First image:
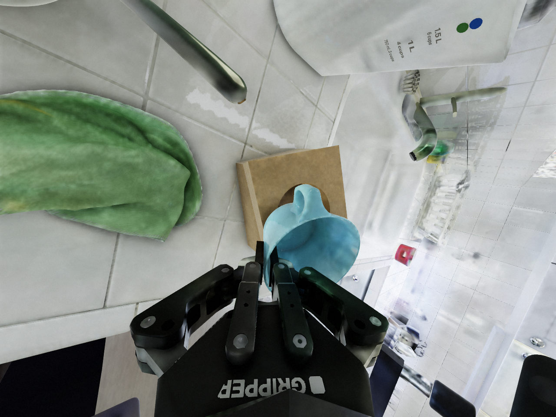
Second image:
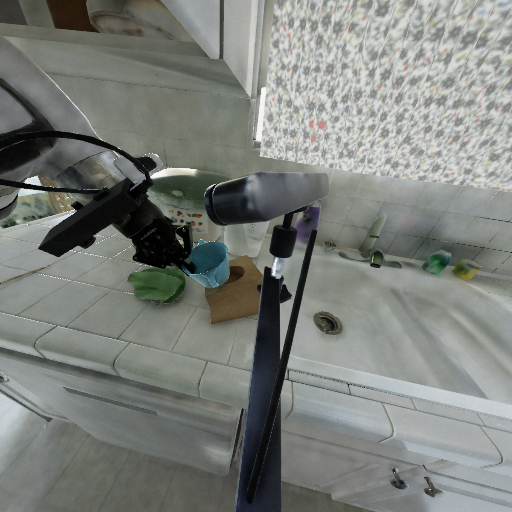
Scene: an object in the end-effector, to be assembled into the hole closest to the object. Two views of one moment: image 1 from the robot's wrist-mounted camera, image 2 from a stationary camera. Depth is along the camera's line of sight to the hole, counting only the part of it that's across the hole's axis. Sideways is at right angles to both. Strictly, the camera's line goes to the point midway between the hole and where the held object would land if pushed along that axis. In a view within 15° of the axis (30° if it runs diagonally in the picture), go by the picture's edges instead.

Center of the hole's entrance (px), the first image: (304, 214)
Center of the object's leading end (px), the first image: (289, 226)
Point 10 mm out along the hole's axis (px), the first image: (308, 215)
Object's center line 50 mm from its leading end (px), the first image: (308, 253)
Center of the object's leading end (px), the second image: (215, 276)
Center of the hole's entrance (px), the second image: (228, 274)
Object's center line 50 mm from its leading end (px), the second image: (207, 261)
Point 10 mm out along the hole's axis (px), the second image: (227, 270)
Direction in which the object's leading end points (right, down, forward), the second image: [0.21, 0.71, 0.68]
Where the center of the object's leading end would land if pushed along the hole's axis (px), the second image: (217, 279)
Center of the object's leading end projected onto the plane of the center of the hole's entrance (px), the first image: (286, 225)
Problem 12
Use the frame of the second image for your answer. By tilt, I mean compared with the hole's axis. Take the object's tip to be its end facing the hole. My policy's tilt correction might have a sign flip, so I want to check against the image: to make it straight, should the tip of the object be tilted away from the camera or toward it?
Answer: The tip should be tilted toward the camera.
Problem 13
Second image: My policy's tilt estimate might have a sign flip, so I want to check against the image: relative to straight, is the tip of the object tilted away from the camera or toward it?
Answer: The tip is tilted away from the camera.
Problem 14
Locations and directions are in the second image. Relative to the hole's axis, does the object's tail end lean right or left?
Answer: Left
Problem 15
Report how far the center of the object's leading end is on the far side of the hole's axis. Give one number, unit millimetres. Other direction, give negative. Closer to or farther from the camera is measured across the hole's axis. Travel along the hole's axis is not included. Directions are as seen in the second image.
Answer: -6
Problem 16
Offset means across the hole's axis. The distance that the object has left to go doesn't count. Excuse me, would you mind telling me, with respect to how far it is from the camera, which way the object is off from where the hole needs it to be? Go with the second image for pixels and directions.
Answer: Too near the camera
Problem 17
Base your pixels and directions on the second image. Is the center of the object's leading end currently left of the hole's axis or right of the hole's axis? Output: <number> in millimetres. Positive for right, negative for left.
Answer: -29
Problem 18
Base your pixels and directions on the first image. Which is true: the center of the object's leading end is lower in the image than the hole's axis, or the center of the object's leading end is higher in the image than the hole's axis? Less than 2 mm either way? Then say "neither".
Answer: Lower
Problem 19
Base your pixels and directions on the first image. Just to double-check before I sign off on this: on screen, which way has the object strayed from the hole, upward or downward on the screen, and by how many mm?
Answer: Downward, 23 mm
